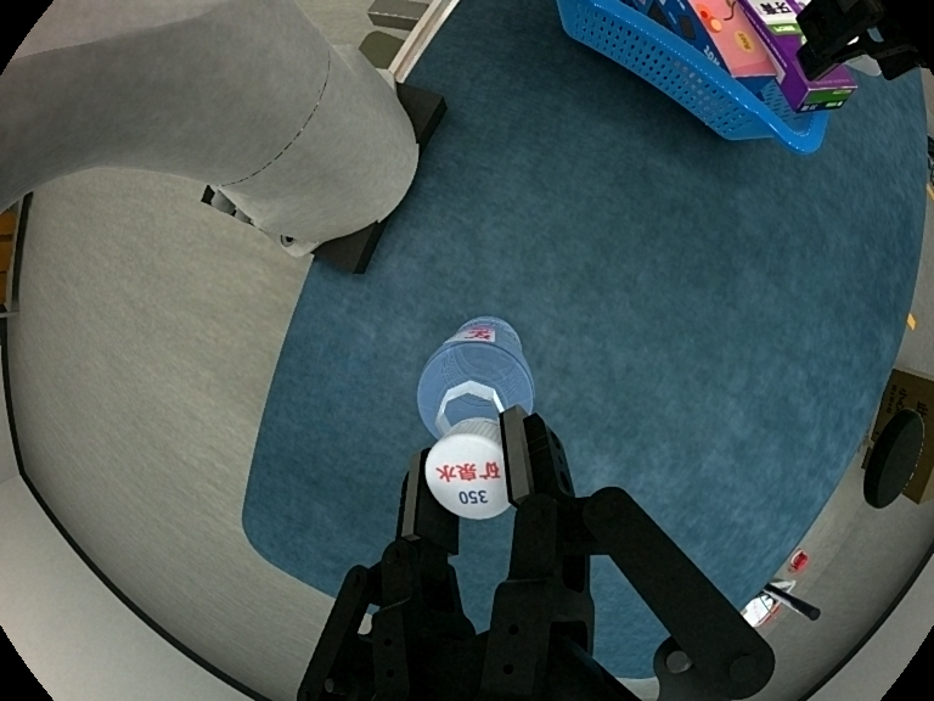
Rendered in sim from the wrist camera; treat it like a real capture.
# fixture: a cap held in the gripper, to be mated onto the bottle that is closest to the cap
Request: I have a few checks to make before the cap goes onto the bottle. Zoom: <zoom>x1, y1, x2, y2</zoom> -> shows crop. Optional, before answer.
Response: <zoom>420, 360, 580, 520</zoom>
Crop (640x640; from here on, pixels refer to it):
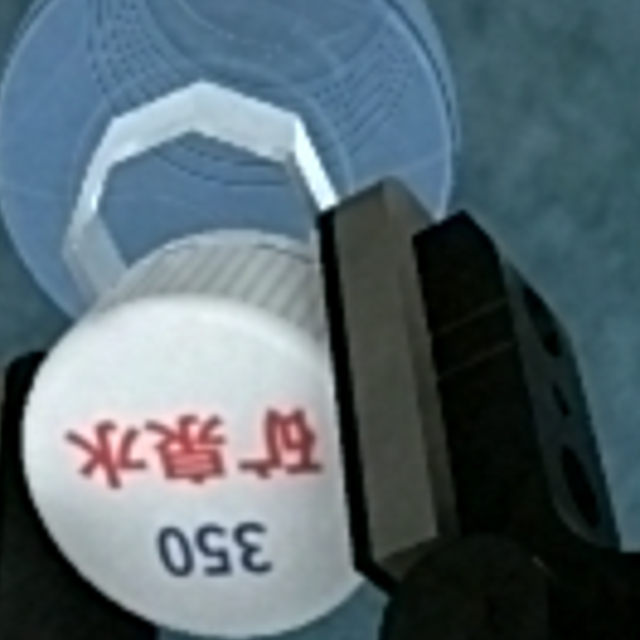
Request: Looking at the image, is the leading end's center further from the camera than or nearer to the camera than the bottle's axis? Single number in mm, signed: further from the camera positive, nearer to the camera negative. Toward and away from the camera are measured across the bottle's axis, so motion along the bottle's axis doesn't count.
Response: 8.3
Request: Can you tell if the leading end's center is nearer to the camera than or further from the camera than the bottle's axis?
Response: Further
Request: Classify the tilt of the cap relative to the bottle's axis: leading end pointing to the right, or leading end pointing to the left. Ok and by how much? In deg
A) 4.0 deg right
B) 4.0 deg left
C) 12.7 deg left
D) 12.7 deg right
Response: D
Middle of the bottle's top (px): (197, 249)
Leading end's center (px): (252, 398)
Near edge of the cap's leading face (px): (282, 234)
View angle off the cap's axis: 29.5 deg
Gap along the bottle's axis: 13.5 mm
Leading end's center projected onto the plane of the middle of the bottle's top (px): (259, 338)
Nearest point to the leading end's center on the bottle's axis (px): (184, 303)
